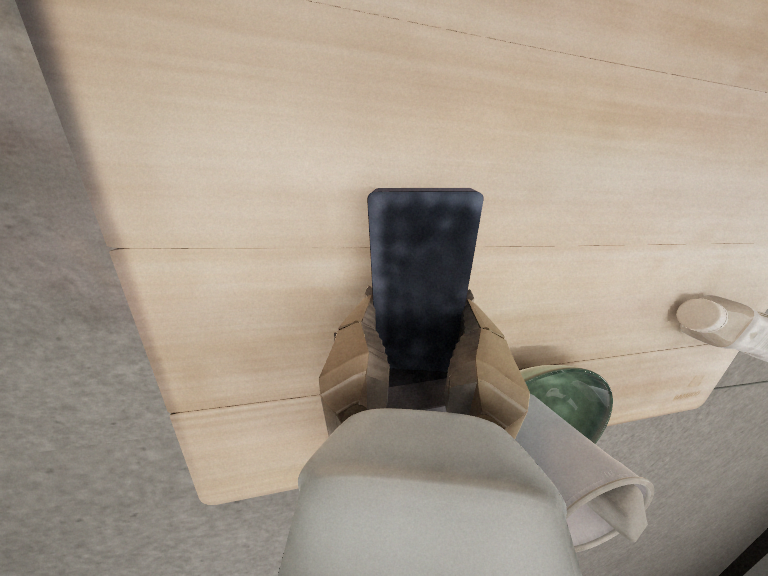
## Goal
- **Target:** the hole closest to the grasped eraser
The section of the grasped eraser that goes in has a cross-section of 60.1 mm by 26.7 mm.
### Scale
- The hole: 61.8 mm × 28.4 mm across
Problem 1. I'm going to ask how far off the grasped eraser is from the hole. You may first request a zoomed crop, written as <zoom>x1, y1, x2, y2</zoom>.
<zoom>220, 110, 570, 460</zoom>
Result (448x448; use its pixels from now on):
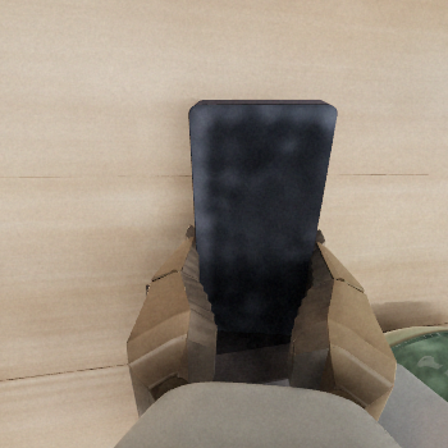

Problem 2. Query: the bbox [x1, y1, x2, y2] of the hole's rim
[194, 312, 305, 356]

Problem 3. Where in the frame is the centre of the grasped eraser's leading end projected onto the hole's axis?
x=248, y=327

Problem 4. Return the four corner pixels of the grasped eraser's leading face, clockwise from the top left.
x=206, y=303, x=291, y=307, x=297, y=336, x=202, y=331

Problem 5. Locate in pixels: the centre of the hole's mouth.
x=248, y=332

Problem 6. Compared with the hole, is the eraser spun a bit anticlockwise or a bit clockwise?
clockwise

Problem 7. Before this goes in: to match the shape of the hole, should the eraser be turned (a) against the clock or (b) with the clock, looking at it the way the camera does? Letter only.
a

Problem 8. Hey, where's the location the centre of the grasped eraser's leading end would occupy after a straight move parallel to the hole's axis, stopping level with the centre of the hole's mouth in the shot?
x=248, y=324

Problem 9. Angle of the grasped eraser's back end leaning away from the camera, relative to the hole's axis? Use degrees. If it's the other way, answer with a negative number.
-3

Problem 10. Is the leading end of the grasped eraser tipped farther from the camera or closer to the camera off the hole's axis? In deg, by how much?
farther, 3°

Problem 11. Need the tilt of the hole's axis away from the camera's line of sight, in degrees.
50°

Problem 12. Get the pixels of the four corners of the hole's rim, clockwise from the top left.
x=194, y=324, x=285, y=312, x=305, y=340, x=204, y=356

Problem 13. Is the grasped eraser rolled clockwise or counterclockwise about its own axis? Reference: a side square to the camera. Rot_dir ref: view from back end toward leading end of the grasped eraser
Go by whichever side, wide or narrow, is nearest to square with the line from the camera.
counterclockwise

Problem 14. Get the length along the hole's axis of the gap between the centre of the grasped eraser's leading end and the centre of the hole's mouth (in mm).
4 mm

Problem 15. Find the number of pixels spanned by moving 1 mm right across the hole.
1.6

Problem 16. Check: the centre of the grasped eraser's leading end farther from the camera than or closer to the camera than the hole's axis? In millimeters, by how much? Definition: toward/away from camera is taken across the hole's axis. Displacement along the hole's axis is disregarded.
farther, 8 mm

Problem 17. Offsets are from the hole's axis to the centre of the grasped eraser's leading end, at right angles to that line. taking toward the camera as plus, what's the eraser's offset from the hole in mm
-8 mm

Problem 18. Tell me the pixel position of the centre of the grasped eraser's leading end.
x=248, y=318

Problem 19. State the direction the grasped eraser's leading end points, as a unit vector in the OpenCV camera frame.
[0.00, 0.90, 0.43]

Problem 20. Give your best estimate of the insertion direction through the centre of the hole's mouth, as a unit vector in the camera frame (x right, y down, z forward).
[-0.01, 0.92, 0.39]
